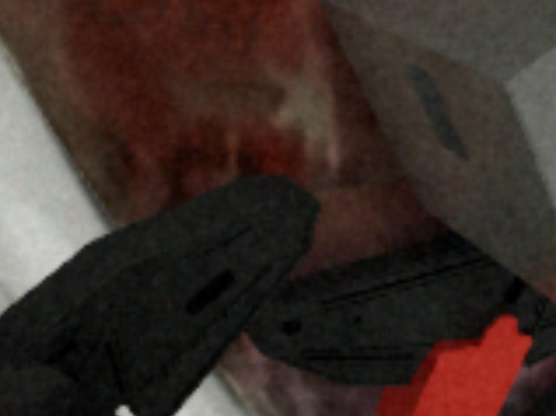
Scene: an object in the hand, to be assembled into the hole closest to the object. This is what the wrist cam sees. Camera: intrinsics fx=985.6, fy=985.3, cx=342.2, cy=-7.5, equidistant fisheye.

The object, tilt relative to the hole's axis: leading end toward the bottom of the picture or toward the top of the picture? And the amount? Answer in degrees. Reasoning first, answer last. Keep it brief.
Leading end at [304, 190]
50 mm back along its center line: [117, 349]
If it were straight, that would be at [99, 323]
The difference has a component of 31.2 px toward the bottom of the picture
At about 5.09 px/mm, that's 31.2 / 5.09 = 6.1 mm
Its back end leans asin(6.1 / 50) = 7° that way, so its leading end points toward the top of the picture
Answer: Up, 7 degrees
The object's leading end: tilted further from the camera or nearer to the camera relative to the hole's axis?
Further
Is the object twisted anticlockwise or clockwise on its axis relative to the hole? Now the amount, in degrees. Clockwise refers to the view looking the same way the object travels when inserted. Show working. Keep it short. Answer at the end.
Across its leading end, its midline runs from [285, 176] to [323, 203]
Matched to the hole, that would run from [289, 183] to [319, 197]
So it's rolled about 19° clockwise
Answer: Clockwise, 19 degrees
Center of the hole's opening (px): [435, 110]
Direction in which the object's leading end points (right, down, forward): [0.71, -0.57, 0.42]
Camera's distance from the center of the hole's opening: 20.6 cm
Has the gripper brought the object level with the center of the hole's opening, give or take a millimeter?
No
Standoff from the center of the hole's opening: 31.5 mm
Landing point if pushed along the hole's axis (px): [425, 107]
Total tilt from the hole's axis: 10 degrees
